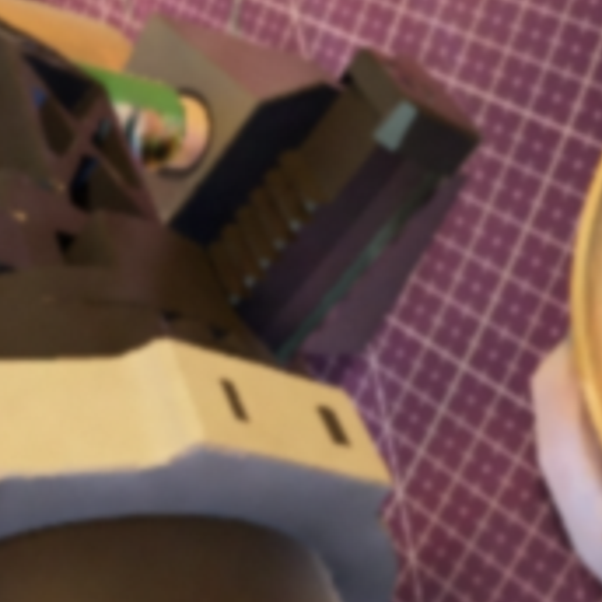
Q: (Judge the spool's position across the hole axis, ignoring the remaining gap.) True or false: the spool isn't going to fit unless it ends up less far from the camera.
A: False
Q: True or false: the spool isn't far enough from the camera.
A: True
